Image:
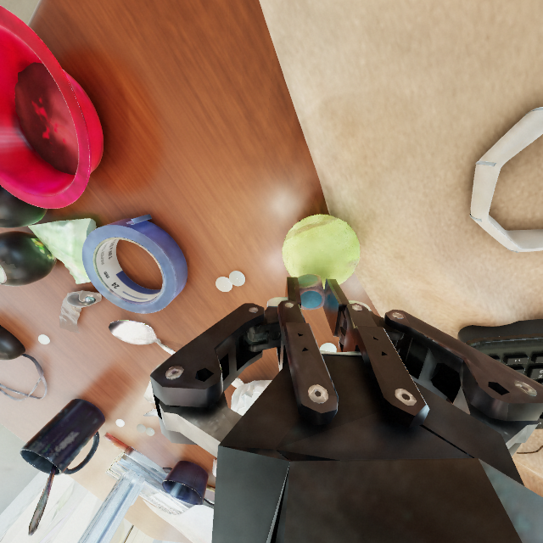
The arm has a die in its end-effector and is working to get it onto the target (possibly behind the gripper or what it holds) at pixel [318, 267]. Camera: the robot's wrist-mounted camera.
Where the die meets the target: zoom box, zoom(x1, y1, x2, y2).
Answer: zoom(240, 220, 340, 320)
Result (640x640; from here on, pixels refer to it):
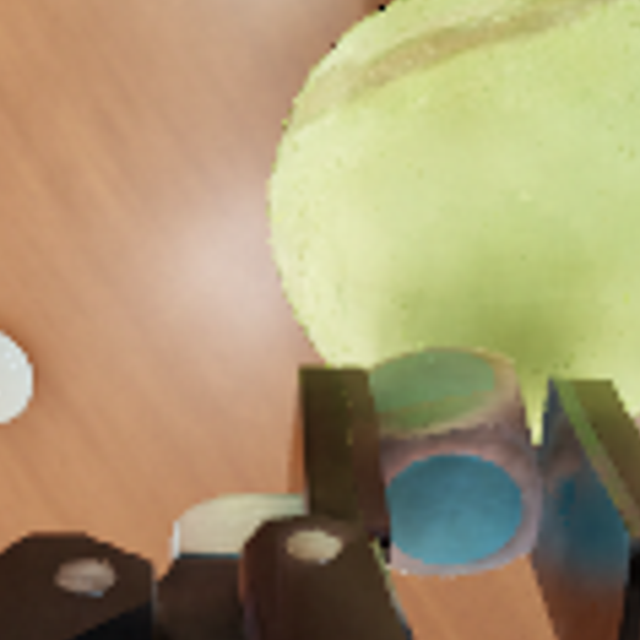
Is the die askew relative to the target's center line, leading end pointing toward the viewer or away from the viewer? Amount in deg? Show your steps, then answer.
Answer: If it were straight, the die would be seen about 30° from end-on
It's seen about 28° from end-on
Its tail end leans 30 - 28 = 2° toward the viewer, so its leading end points away from the viewer
Answer: 2° away
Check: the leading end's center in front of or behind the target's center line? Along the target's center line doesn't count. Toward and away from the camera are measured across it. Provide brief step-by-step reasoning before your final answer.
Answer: Leading end at (434, 413), target at (498, 305)
Gap along the axis ≈ 5.6 mm
Pushed straight on, it lands at (438, 391)
Its miss has a component of 94.1 px away from the viewer
Scale that way ≈ 7.53 px/mm
Offset = 94.1 / 7.53 = 12.5 mm
Answer: behind
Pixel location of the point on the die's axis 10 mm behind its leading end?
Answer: (444, 455)
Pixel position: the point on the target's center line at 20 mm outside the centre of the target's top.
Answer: (488, 386)
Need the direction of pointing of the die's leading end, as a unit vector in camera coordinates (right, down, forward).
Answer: [0.03, -0.41, 0.91]
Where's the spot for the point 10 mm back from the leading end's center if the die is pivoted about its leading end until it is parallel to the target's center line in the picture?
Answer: (426, 457)
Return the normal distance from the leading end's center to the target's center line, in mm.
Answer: 13.6
